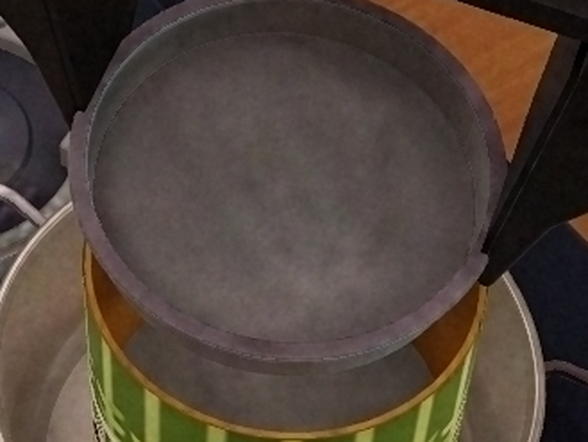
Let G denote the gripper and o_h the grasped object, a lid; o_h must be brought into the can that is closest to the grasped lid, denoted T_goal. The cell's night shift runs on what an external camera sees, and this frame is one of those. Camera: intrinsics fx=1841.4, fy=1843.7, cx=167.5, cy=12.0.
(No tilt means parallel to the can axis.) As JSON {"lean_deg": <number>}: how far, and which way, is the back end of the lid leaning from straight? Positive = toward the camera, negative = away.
{"lean_deg": 6.1}

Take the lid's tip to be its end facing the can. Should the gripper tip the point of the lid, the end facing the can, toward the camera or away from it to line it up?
Toward the camera

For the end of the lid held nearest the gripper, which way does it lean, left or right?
right

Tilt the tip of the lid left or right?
Right

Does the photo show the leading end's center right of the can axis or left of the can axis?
left

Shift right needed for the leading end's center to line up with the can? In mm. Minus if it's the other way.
1.1

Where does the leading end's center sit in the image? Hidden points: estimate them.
(283, 196)

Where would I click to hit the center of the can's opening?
(285, 259)

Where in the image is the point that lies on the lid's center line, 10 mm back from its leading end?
(288, 161)

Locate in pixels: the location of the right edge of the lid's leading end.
(480, 219)

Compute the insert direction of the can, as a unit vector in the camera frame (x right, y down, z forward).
[-0.01, 0.68, 0.73]

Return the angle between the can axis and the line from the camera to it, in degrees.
35.3

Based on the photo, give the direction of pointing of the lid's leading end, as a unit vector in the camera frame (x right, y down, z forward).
[-0.02, 0.59, 0.80]

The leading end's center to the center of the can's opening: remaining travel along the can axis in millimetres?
15.8 mm

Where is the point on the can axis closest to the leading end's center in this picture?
(290, 198)

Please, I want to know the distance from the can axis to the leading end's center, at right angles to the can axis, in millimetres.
1.2
